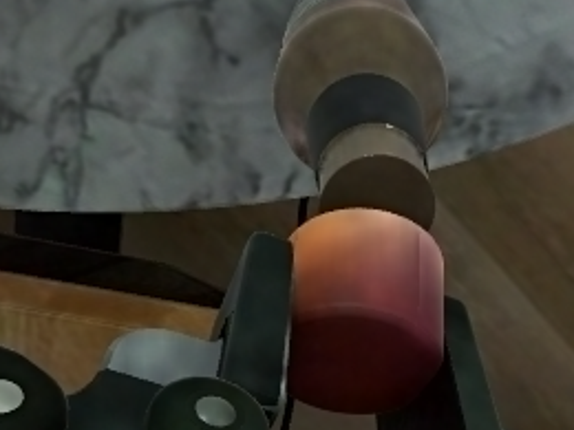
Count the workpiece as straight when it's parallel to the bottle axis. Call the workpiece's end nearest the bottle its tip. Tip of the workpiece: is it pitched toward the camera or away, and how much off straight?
Toward, 19°
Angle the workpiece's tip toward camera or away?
away
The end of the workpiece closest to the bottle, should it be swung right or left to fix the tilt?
It should be swung left.
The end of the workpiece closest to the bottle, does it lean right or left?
It leans right.
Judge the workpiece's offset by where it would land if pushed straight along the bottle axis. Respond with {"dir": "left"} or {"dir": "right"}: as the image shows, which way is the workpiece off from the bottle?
{"dir": "left"}
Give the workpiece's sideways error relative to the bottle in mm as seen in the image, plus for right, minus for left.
-4 mm
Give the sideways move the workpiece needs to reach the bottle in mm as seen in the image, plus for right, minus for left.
+4 mm
